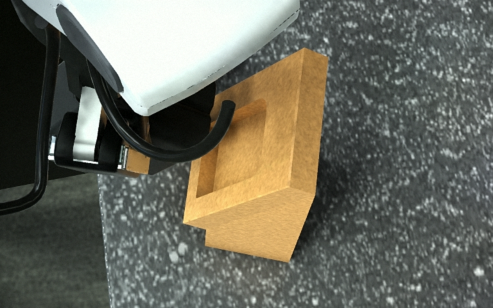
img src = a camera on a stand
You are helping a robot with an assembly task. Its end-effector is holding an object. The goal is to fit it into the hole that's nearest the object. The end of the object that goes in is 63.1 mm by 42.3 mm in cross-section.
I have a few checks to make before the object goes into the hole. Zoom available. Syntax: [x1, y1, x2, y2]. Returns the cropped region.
[50, 0, 330, 280]
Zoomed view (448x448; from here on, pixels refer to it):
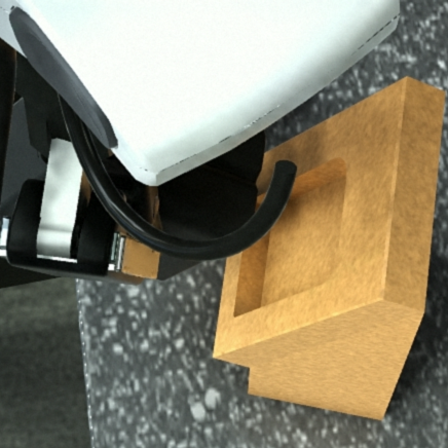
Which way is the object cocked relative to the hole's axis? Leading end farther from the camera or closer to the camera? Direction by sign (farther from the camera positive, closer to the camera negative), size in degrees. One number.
-1
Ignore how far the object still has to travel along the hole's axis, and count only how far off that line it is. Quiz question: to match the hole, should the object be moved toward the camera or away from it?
Toward it
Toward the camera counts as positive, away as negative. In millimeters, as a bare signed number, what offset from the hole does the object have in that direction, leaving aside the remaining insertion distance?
-16.4
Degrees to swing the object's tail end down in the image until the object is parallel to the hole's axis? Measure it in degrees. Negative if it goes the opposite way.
1
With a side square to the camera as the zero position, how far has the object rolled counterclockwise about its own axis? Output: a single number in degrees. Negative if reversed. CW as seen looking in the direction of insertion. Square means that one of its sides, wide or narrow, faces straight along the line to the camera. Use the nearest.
23
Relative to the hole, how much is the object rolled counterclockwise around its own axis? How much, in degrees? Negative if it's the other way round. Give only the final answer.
0
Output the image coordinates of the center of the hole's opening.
(289, 237)
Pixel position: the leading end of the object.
(216, 204)
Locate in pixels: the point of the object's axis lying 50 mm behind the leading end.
(79, 157)
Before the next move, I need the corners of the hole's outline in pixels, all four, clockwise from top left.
(249, 200), (349, 150), (334, 279), (232, 318)
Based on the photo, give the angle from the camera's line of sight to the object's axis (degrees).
67°
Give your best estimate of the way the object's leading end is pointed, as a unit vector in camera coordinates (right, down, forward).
[0.84, 0.29, 0.45]
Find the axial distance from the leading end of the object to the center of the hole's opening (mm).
21.4 mm
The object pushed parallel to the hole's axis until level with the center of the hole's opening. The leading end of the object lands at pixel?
(270, 222)
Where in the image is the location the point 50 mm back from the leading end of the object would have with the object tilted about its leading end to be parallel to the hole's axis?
(80, 160)
